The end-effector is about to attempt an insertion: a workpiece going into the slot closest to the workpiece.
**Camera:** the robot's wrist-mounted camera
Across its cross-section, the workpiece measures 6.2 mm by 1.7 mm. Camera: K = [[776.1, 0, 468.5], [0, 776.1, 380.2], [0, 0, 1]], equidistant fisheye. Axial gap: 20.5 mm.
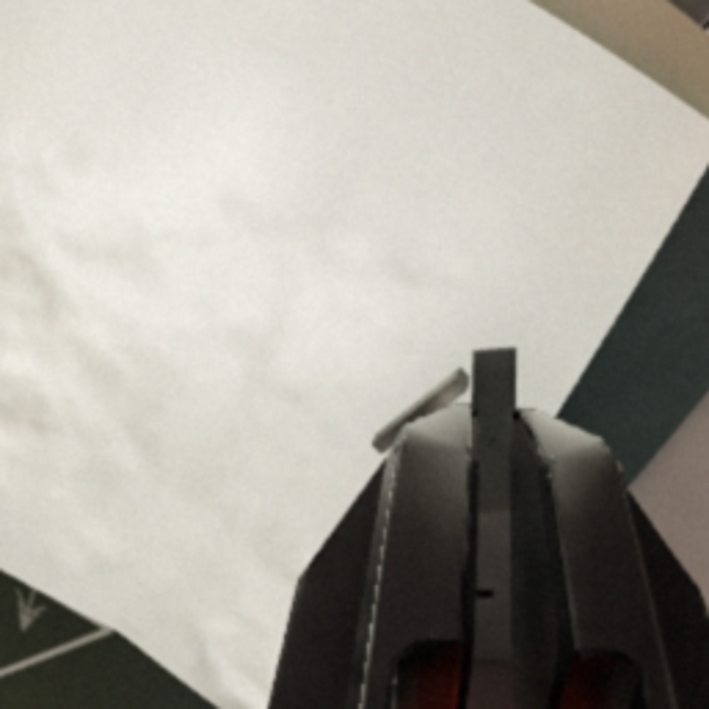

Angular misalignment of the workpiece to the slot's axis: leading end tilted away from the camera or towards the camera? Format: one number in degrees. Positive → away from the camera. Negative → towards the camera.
-5.3

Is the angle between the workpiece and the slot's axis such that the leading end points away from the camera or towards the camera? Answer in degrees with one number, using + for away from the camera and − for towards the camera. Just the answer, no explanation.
-5.3

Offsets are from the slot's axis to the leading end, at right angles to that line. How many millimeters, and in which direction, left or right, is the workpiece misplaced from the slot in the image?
2.7 mm, right

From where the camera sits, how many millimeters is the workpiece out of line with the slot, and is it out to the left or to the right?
2.7 mm, to the right

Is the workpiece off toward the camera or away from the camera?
toward the camera

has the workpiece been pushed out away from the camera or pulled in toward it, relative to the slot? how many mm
pulled in toward the camera, 9.4 mm

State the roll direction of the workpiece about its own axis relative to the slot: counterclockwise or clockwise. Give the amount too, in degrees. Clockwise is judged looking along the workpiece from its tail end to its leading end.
Unclear from this view: probably between 3.0 degrees counterclockwise and 34.0 degrees counterclockwise. A closer look or another angle would help.

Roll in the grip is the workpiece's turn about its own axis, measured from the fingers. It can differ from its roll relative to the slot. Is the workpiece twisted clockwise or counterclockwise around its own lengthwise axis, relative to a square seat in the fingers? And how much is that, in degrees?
Can't tell exactly from this view: somewhere between 7.0 degrees clockwise and 23.0 degrees counterclockwise. I'd look again from closer, or from another side.

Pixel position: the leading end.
x=492, y=510

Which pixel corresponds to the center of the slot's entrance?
x=471, y=593

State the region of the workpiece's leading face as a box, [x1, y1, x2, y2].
[470, 507, 514, 513]

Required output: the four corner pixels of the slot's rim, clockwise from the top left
x=450, y=588, x=493, y=589, x=493, y=598, x=449, y=597

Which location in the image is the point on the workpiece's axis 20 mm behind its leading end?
x=492, y=373

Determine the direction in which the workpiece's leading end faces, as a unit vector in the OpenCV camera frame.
[0.01, 0.98, 0.21]

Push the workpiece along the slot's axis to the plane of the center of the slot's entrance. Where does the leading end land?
x=487, y=626

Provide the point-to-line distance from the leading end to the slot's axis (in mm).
9.8 mm
